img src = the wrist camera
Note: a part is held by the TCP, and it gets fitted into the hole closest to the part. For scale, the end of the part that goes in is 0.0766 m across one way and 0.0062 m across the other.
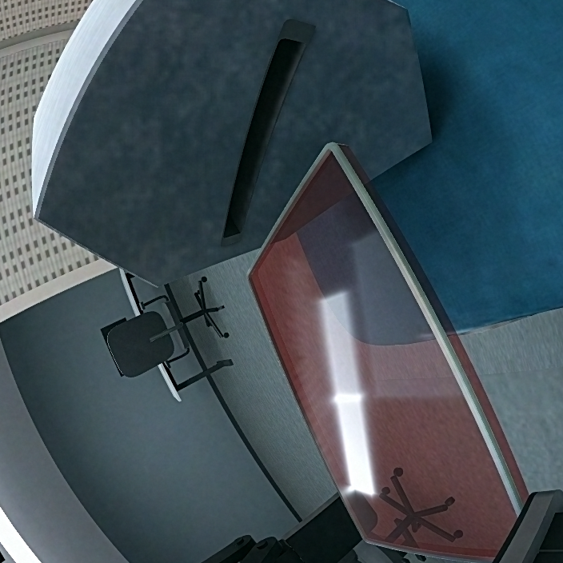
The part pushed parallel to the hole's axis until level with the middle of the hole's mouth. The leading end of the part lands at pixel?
(262, 192)
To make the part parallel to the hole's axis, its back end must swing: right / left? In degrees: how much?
10° right
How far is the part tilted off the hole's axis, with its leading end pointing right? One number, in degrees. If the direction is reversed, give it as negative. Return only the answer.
10
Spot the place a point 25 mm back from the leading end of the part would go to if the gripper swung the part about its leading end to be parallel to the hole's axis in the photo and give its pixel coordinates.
(322, 277)
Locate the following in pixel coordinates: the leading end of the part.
(282, 220)
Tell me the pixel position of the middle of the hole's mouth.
(252, 156)
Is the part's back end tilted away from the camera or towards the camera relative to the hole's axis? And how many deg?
2° towards
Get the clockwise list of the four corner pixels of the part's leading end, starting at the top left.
(326, 138), (343, 141), (257, 271), (244, 274)
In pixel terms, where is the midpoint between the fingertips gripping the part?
(442, 505)
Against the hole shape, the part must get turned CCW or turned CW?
CCW
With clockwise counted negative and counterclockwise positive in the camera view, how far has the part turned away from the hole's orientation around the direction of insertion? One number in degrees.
-4°
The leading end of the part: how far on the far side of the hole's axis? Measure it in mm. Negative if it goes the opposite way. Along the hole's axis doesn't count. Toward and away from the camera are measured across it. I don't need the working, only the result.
19
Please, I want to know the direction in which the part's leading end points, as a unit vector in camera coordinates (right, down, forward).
[-0.42, -0.88, 0.21]
